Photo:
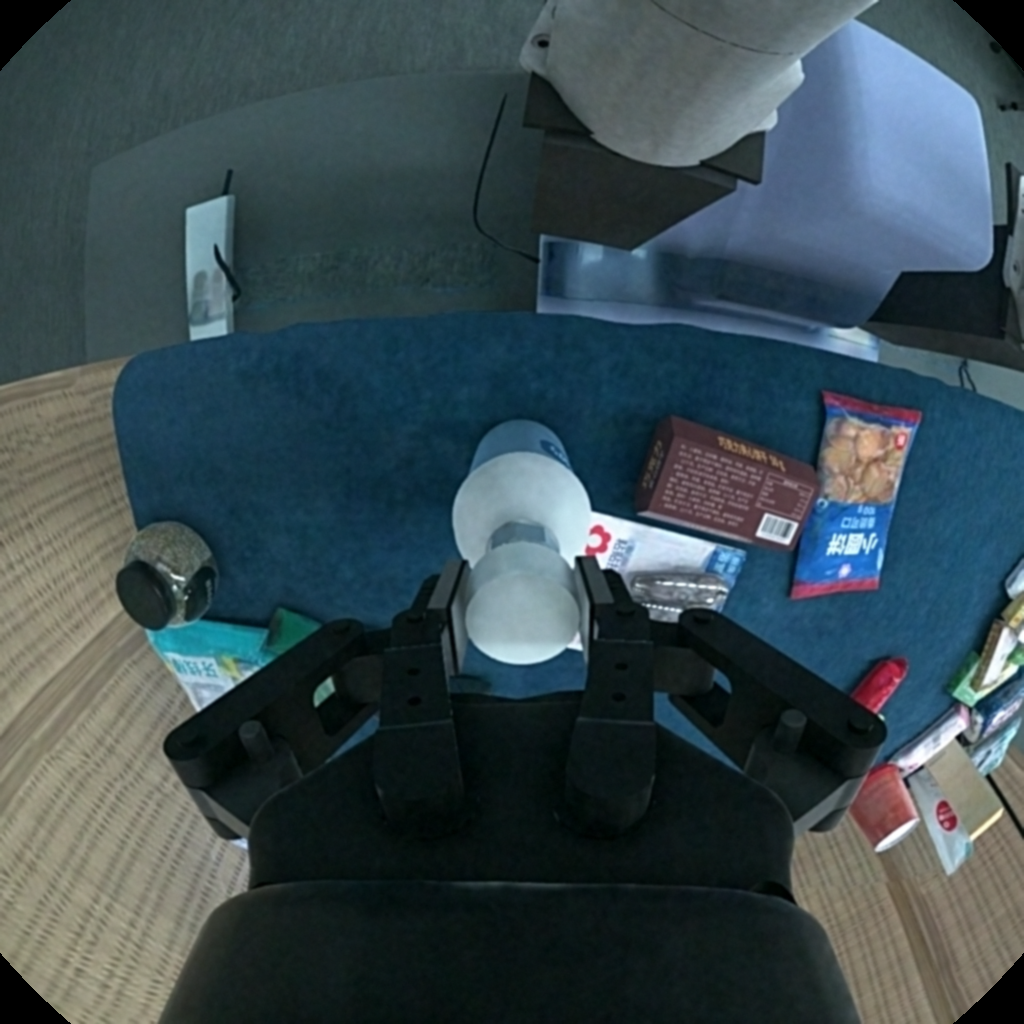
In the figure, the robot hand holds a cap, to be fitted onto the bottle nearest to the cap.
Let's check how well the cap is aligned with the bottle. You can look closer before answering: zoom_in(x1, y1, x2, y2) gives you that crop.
zoom_in(390, 390, 660, 660)
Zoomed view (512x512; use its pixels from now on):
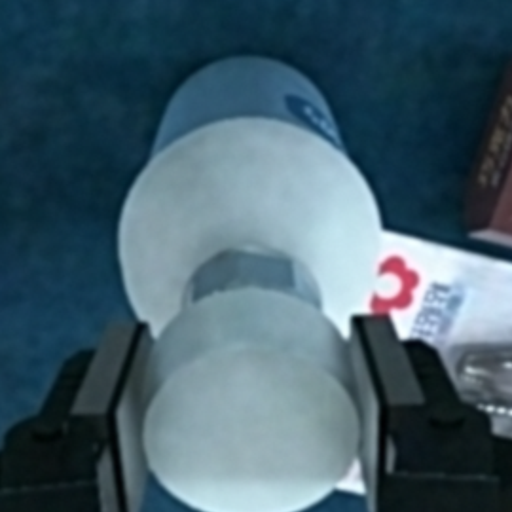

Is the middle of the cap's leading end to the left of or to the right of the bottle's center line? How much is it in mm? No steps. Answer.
0 mm

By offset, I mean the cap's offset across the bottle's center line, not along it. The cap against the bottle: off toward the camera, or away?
toward the camera

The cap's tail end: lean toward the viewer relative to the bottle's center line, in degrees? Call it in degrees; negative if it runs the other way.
-2

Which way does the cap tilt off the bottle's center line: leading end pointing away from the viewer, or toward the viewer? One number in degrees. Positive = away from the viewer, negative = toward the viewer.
-2

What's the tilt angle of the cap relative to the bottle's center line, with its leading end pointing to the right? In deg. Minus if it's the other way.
0
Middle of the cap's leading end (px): [250, 380]
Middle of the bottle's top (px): [252, 343]
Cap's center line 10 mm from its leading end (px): [251, 413]
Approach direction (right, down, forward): [0.01, -0.38, 0.92]
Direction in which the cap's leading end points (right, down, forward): [0.00, -0.41, 0.91]
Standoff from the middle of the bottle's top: 30 mm
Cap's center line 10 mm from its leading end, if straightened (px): [250, 412]
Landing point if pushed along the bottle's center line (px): [249, 300]
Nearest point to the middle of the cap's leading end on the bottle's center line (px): [253, 427]
